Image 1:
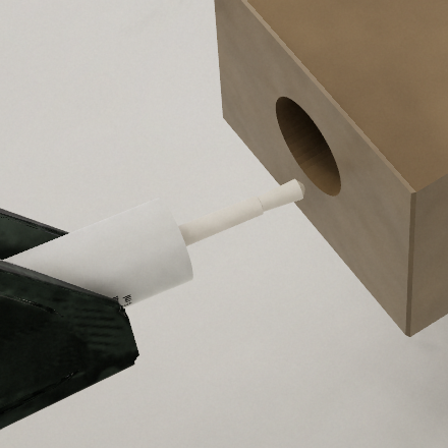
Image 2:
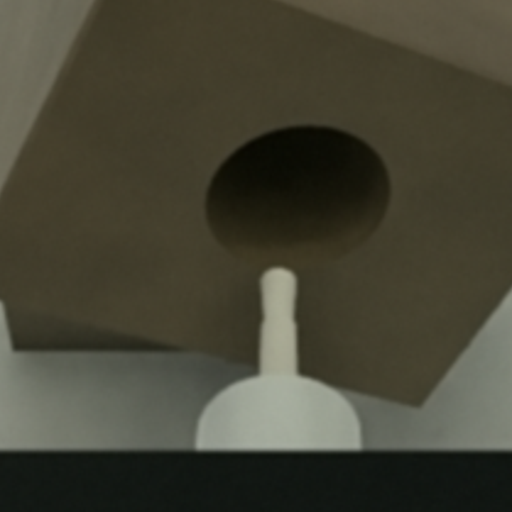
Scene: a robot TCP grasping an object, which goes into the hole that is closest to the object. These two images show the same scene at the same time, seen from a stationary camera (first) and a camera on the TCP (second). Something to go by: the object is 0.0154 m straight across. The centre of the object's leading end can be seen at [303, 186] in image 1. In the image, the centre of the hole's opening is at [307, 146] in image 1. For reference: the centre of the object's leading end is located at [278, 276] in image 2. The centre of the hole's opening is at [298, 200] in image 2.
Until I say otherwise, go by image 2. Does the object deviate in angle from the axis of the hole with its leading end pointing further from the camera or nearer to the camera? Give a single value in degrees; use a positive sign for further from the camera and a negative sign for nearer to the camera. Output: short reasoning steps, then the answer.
Leading end at [278, 276]
20 mm back along its center line: [278, 401]
If it were straight, that would be at [306, 411]
The difference has a component of 14.0 px nearer to the camera
At about 6.89 px/mm, that's 14.0 / 6.89 = 2.0 mm
Its back end leans asin(2.0 / 20) = 6° that way, so its leading end points further from the camera
Answer: +6
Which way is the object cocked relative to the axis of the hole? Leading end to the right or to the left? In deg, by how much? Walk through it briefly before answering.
Leading end at [278, 276]
20 mm back along its center line: [278, 401]
If it were straight, that would be at [306, 411]
The difference has a component of 24.6 px to the left
At about 10.24 px/mm, that's 24.6 / 10.24 = 2.4 mm
Its back end leans asin(2.4 / 20) = 7° that way, so its leading end points to the right
Answer: 7 degrees right
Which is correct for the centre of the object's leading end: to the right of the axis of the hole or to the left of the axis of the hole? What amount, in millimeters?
3.8 mm left
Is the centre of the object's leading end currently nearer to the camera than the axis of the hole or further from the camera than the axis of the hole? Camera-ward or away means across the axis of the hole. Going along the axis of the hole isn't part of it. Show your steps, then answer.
Image 2: leading end at [278, 276], hole at [298, 200]
Image 1: leading end at [303, 186], hole at [307, 146]
Let g be the gap along the axis, d the offset away from image 2's camera, and s the offset to the right in image 2
s ≈ -3.8 mm
In image 2 it looks 7.4 mm out along the axis: 0.65 g + 0.76 d + 0.01 s = 7.4
In image 1 it looks 4.2 mm out along the axis: 0.95 g + 0.13 d - 0.29 s = 4.2
Solving: g = 2.2 mm, d = 7.9 mm
Answer: Further
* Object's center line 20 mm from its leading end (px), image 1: [199, 229]
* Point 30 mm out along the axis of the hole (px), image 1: [162, 231]
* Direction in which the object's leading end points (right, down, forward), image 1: [0.91, -0.35, 0.22]
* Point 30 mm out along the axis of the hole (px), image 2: [346, 407]
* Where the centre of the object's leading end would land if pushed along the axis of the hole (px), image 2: [275, 262]
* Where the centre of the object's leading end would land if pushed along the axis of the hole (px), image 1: [314, 180]
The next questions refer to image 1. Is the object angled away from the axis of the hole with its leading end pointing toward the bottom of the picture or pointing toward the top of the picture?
Down
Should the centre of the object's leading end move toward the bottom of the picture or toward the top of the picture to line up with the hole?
Up
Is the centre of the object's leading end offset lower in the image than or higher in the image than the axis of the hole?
Lower
